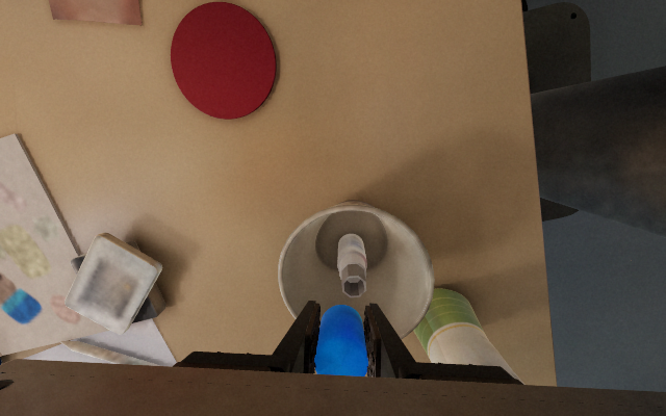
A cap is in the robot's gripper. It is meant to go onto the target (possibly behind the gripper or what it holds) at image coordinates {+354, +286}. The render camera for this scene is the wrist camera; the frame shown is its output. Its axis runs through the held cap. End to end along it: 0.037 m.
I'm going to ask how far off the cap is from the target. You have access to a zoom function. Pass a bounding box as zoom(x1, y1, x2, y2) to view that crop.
zoom(240, 190, 450, 400)
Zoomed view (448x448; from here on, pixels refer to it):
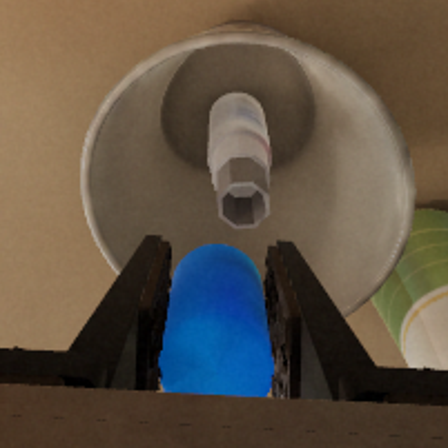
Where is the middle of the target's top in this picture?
(243, 205)
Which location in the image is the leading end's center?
(216, 287)
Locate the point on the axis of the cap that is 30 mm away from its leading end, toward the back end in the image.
(216, 352)
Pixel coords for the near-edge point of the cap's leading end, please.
(214, 243)
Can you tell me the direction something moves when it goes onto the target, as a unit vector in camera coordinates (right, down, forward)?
[0.03, -0.25, 0.97]
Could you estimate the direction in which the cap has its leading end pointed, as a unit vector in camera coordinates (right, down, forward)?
[0.03, -0.06, 1.00]
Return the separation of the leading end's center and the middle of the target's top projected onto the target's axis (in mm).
47.4 mm
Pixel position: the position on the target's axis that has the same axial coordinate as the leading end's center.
(251, 298)
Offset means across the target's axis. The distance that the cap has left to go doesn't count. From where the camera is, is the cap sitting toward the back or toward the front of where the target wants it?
front
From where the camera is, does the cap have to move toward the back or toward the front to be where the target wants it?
back
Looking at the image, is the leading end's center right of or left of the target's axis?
left
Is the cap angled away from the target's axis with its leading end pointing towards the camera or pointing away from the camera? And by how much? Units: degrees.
away, 11°
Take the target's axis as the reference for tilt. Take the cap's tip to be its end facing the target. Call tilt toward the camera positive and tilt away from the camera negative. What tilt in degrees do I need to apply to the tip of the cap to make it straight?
+11°
